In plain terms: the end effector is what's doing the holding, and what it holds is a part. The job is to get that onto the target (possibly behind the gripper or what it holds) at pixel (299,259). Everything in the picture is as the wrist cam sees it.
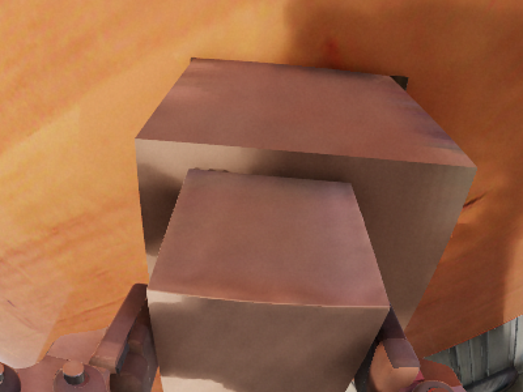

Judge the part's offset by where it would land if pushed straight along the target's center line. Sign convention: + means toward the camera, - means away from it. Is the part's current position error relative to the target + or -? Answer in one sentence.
The error is +.
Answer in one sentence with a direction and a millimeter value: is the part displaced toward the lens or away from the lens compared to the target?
It is displaced 13.2 mm toward the lens.
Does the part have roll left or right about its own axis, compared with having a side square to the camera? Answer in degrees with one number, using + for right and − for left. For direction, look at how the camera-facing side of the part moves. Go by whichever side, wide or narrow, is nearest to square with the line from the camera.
5
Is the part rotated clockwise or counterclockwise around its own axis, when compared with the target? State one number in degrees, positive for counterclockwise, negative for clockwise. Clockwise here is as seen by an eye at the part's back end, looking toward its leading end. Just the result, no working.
-1
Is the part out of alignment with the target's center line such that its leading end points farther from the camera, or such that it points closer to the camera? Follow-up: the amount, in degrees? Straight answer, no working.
0°
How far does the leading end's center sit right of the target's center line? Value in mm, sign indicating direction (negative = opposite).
-14.5
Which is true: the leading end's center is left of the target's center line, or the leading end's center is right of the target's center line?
left
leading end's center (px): [262, 239]
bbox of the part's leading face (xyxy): [188, 167, 350, 293]
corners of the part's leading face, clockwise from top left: [188, 167], [350, 182], [320, 293], [189, 282]
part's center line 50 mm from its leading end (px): [259, 344]
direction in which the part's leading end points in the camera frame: [0.05, -0.47, 0.88]
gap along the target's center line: 1.0 mm
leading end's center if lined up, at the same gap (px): [299, 261]
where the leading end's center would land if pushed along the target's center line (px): [262, 237]
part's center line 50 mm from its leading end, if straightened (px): [259, 344]
